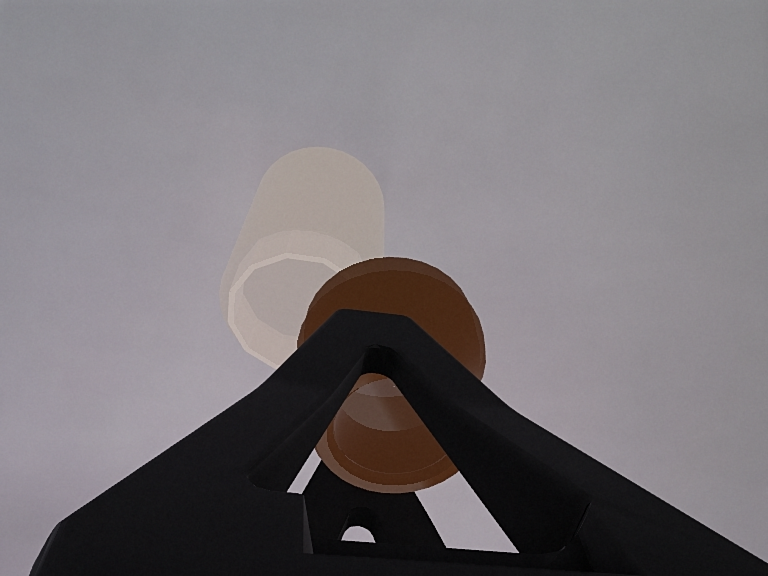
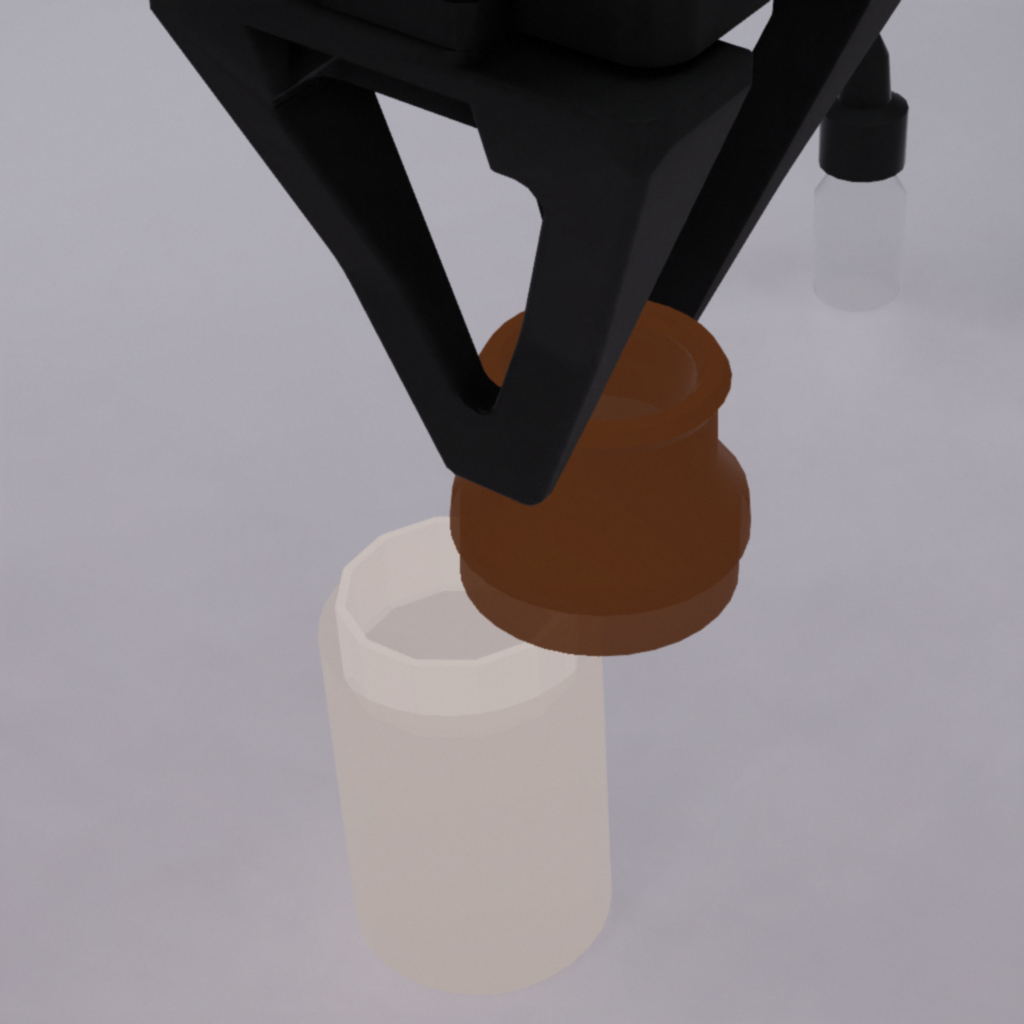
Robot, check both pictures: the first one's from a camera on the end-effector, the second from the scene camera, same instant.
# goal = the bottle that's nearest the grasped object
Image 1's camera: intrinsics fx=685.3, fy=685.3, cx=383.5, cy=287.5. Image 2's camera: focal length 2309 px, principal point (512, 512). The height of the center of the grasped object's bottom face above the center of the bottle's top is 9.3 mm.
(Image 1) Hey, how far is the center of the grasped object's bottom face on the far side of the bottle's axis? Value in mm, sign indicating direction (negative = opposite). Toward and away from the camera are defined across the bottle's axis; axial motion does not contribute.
-5

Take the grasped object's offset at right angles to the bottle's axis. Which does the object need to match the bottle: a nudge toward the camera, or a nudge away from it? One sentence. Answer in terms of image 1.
It needs a nudge away from the camera.

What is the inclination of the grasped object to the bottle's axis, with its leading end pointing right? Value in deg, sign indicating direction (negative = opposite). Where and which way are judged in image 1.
-3

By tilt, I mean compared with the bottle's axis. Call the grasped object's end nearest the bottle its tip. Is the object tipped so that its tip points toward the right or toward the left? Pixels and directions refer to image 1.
Its tip points toward the left.
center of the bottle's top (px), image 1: (299, 316)
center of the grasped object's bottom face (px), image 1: (389, 331)
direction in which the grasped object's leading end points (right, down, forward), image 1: [-0.05, -0.51, 0.86]
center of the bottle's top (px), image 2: (456, 588)
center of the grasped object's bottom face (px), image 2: (599, 563)
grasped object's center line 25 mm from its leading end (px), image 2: (602, 416)
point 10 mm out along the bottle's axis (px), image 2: (451, 533)
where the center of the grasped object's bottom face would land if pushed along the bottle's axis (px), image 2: (601, 615)
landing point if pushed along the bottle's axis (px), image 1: (388, 309)

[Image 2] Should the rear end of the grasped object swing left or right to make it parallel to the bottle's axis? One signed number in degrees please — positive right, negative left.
-3
